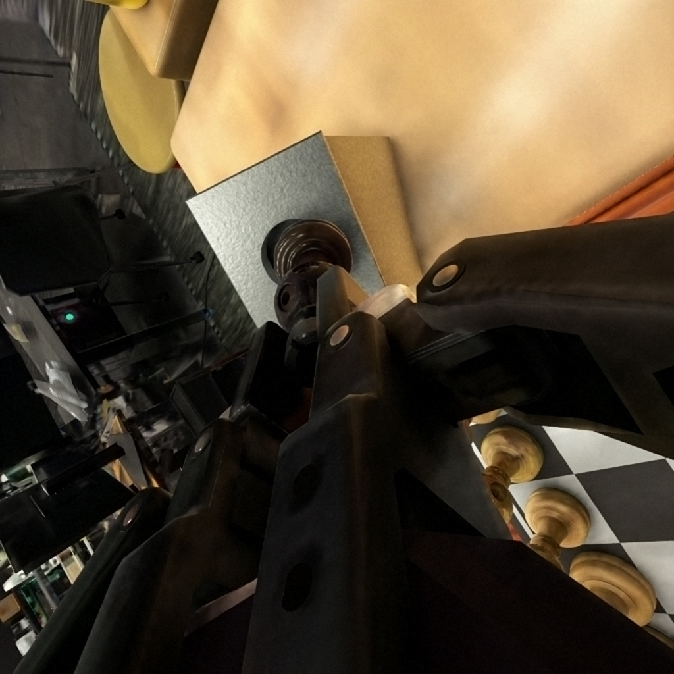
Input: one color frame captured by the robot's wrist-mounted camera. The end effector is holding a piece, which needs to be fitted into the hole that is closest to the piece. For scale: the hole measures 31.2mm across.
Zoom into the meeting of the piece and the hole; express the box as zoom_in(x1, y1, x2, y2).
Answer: zoom_in(190, 120, 390, 320)
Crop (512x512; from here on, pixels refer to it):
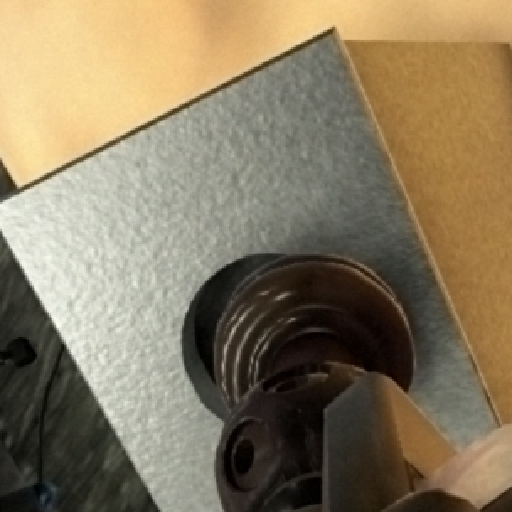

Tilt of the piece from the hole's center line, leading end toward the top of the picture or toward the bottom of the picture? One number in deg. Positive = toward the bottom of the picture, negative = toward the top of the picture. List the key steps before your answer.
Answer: Leading end at [313, 345]
30 mm back along its center line: [318, 420]
If it were straight, that would be at [299, 395]
The difference has a component of 25.7 px toward the bottom of the picture
At about 7.36 px/mm, that's 25.7 / 7.36 = 3.5 mm
Its tail end leans asin(3.5 / 30) = 7° that way, so its leading end points toward the top of the picture
So: -7

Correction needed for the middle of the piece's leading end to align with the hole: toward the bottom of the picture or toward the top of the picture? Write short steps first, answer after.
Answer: Leading end at [313, 345], hole at [275, 350]
Gap along the axis ≈ 6.9 mm
Pushed straight in, it lands at [315, 336]
Its miss has a component of 13.1 px toward the top of the picture
Scale that way ≈ 6.05 px/mm
Offset = 13.1 / 6.05 = 2.2 mm
So: Down

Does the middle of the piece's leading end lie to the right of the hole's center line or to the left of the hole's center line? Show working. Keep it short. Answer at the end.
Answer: Leading end at [313, 345], hole at [275, 350]
Gap along the axis ≈ 6.9 mm
Pushed straight in, it lands at [315, 336]
Its miss has a component of 40.0 px right
Scale that way ≈ 6.05 px/mm
Offset = 40.0 / 6.05 = 6.6 mm
So: Right

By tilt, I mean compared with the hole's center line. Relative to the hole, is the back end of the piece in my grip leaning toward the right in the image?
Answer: Yes

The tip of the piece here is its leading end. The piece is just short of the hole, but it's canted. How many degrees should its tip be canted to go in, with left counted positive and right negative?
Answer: -5°
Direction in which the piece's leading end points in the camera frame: [-0.08, -0.51, 0.86]
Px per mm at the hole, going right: 6.0
